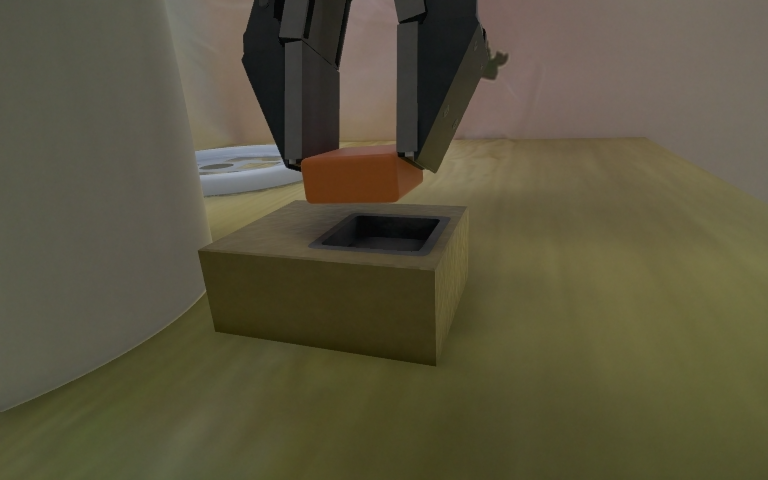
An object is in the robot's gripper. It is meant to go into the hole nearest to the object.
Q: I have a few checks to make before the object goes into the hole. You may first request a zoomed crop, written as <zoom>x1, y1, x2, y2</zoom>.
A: <zoom>220, 80, 520, 380</zoom>
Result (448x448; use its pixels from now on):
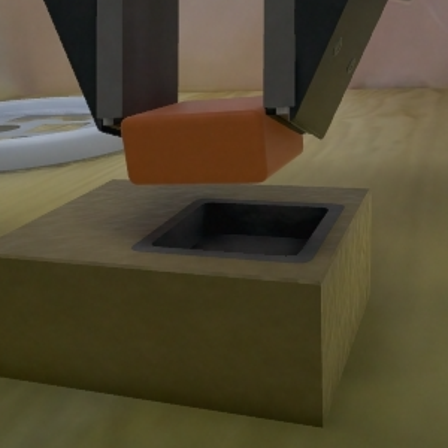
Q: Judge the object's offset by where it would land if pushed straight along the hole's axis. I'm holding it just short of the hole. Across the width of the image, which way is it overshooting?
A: To the left.
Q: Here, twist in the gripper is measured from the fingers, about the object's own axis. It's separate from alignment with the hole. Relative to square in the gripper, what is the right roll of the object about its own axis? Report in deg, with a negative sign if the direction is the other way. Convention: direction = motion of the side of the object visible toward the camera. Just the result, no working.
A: -1
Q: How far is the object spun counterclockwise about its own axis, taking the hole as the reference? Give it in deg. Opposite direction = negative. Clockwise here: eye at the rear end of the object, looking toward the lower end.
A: -1
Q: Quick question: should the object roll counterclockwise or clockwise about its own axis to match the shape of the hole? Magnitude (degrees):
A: Counterclockwise, 1°
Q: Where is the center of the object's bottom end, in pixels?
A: (221,170)
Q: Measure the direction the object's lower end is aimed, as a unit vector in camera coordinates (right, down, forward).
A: [0.10, 0.95, 0.30]
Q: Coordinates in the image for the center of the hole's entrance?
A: (244,225)
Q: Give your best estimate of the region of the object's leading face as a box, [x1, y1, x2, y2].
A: [126, 154, 305, 187]
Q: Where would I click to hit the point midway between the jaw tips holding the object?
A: (215,123)
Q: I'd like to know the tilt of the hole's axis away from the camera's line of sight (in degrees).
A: 71°
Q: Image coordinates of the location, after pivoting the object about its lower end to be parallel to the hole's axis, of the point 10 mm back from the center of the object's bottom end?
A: (218,125)
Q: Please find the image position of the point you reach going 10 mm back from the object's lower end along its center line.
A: (216,125)
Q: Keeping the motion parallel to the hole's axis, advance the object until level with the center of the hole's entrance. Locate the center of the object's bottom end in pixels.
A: (225,229)
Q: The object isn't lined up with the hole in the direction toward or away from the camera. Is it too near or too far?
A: Too near
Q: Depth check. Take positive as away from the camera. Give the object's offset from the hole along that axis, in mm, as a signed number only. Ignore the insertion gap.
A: -1.9
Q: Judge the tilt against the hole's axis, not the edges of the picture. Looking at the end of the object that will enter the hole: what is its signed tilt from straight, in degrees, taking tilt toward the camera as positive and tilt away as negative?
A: 3°
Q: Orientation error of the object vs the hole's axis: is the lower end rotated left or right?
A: Right
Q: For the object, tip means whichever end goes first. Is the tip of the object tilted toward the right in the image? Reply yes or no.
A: yes
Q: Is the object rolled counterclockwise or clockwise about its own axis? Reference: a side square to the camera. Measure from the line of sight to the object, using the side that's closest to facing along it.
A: Clockwise
